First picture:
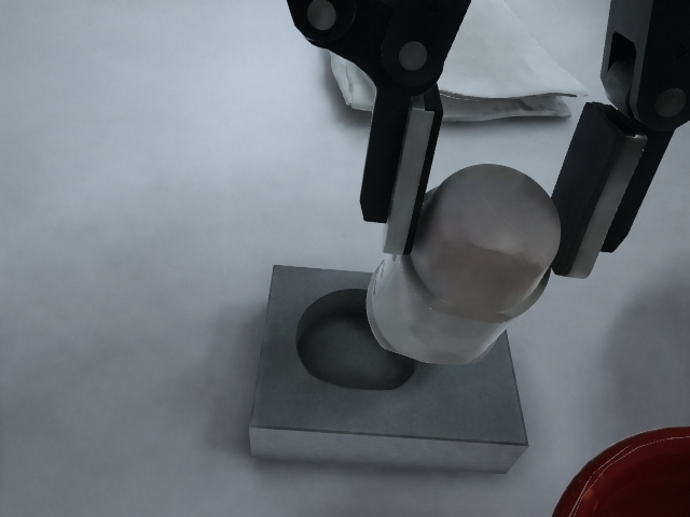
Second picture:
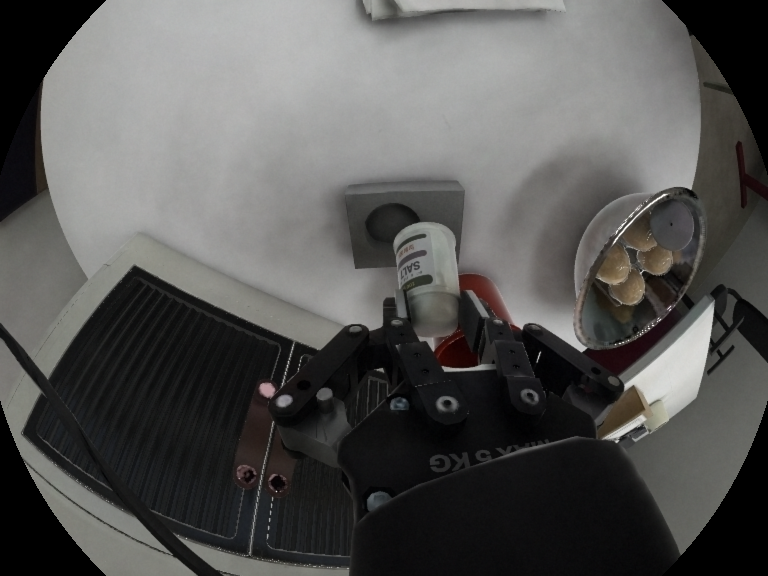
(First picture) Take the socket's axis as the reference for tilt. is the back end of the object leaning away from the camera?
no
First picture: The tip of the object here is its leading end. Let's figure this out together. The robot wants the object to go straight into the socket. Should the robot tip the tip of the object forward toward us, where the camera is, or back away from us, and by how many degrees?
Forward toward us, 20 degrees.
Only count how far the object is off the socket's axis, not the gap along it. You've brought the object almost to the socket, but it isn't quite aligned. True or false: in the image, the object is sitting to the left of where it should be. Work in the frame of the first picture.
False
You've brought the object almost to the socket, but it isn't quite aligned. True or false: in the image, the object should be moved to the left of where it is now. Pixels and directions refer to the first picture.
True
